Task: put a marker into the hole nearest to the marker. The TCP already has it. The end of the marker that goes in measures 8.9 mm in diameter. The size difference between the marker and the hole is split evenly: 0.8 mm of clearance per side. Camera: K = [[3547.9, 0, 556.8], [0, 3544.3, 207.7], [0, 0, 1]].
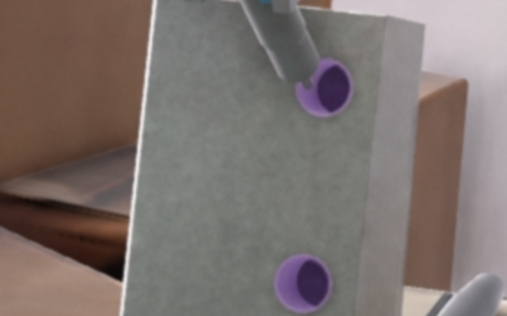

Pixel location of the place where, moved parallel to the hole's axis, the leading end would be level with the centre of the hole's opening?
[309, 87]
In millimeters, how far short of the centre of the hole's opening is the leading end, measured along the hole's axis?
Unclear from nearly end-on: roughly 0 to 45 mm. A look from the side would help.
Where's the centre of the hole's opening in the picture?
[324, 87]
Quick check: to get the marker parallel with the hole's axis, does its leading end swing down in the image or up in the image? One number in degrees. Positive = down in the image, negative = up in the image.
-29
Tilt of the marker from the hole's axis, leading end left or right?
right
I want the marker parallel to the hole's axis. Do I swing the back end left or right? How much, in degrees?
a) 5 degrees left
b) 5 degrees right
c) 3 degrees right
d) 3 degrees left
c
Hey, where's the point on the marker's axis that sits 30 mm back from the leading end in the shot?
[272, 9]
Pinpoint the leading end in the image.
[309, 87]
